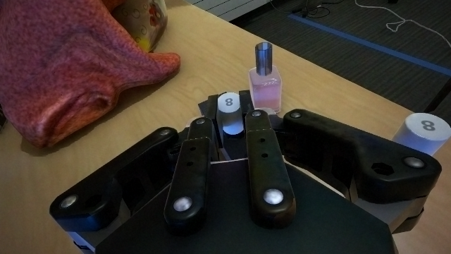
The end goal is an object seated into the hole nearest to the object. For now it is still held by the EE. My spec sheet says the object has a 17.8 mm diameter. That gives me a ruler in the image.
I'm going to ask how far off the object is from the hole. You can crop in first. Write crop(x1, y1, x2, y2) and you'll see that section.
crop(180, 70, 280, 170)
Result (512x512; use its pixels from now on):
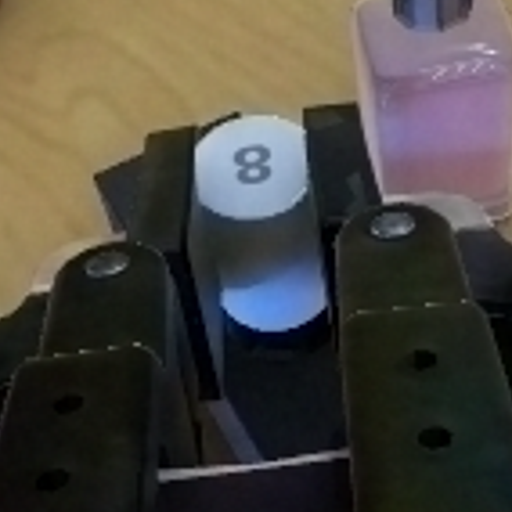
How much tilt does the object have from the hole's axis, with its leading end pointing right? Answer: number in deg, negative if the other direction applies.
0
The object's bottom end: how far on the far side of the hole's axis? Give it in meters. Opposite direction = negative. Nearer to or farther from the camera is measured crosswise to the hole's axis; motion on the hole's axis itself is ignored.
-0.0034
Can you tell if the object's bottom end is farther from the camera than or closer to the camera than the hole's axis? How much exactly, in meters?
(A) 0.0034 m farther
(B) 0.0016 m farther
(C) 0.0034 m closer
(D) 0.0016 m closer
C
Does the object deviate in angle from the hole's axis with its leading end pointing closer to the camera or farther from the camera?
farther
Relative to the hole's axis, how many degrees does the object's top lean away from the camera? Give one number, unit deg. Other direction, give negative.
-9
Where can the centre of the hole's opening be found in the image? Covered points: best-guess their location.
(285, 311)
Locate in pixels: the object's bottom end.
(275, 279)
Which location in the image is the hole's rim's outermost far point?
(276, 267)
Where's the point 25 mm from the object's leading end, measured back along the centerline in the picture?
(255, 176)
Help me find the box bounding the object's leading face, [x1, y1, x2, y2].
[216, 229, 336, 331]
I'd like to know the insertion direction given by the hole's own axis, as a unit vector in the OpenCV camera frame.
[0.16, 0.64, 0.75]
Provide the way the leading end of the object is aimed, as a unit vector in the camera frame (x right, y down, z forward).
[0.14, 0.52, 0.84]
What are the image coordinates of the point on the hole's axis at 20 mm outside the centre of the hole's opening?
(267, 224)
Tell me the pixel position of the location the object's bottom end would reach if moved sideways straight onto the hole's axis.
(275, 262)
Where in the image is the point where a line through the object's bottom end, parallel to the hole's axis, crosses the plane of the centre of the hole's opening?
(285, 328)
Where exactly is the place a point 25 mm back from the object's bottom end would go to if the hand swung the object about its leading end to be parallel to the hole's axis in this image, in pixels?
(250, 155)
